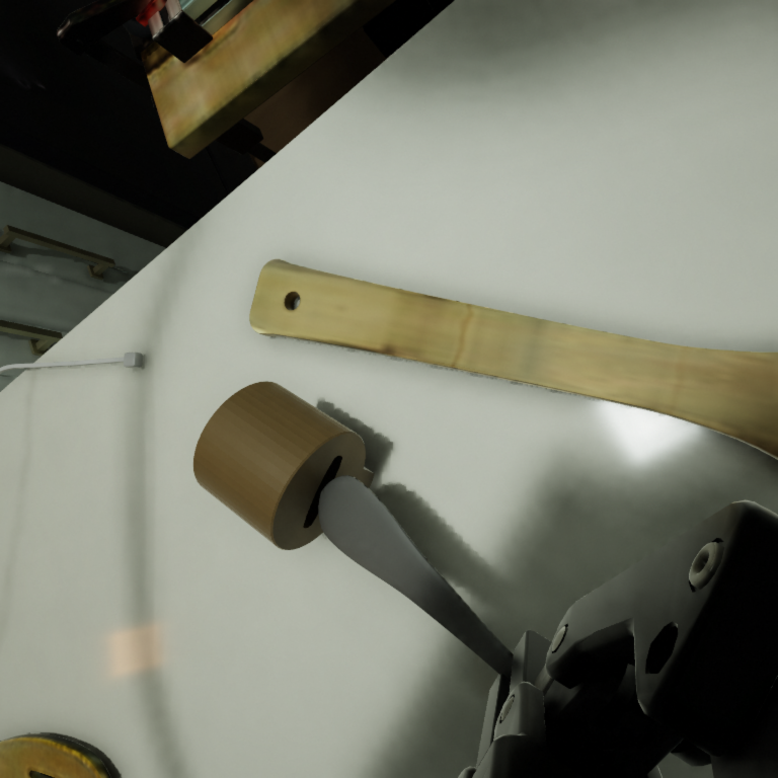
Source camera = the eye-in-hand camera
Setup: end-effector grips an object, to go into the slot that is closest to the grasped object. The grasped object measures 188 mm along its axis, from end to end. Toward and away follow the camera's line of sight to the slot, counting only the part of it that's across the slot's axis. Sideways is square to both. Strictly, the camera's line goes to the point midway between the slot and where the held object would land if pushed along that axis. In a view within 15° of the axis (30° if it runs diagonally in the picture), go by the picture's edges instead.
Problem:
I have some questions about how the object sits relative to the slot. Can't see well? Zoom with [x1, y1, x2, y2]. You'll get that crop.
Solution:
[270, 410, 530, 670]
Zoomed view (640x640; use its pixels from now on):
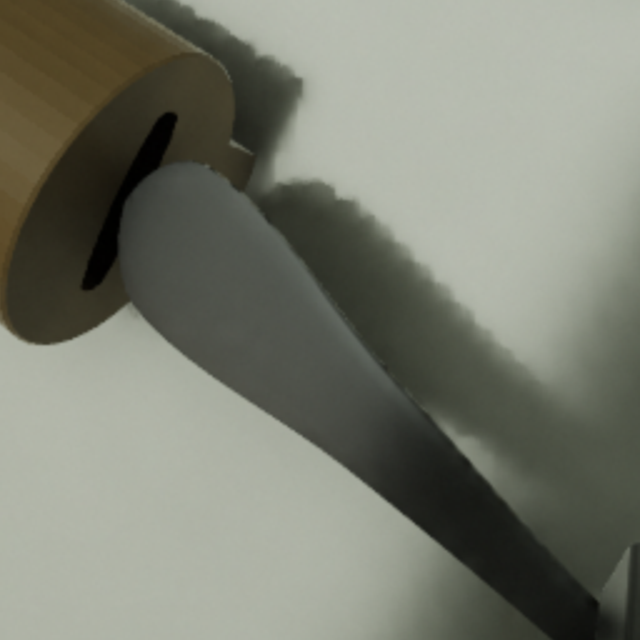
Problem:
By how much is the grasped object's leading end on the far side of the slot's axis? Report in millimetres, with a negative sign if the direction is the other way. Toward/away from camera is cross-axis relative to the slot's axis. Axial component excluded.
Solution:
0
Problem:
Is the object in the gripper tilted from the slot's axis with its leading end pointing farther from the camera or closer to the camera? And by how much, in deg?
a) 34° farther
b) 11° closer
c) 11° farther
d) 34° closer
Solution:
c
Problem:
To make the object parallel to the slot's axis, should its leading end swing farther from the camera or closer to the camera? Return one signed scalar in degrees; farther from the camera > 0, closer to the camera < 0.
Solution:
-11
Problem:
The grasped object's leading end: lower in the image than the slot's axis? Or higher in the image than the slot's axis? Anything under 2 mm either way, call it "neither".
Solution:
neither
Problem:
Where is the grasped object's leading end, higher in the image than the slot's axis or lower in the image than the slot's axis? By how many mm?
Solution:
0 mm
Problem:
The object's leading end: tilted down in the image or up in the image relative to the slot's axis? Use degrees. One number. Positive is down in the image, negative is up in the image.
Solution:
-6
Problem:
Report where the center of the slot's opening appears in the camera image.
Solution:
[127, 202]
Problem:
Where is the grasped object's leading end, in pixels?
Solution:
[130, 200]
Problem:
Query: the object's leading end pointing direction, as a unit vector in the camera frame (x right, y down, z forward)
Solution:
[-0.65, -0.44, 0.62]
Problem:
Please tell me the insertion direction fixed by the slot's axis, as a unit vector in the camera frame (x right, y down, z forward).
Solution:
[-0.78, -0.44, 0.45]
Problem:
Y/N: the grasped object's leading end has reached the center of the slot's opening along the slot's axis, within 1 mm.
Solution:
yes
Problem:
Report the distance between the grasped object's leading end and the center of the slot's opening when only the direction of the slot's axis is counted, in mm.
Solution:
0
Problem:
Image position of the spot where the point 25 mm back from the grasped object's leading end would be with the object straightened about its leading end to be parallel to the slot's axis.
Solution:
[276, 303]
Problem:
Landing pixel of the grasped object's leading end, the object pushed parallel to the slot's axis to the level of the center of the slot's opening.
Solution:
[129, 199]
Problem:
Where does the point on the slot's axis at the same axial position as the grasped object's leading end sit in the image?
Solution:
[129, 203]
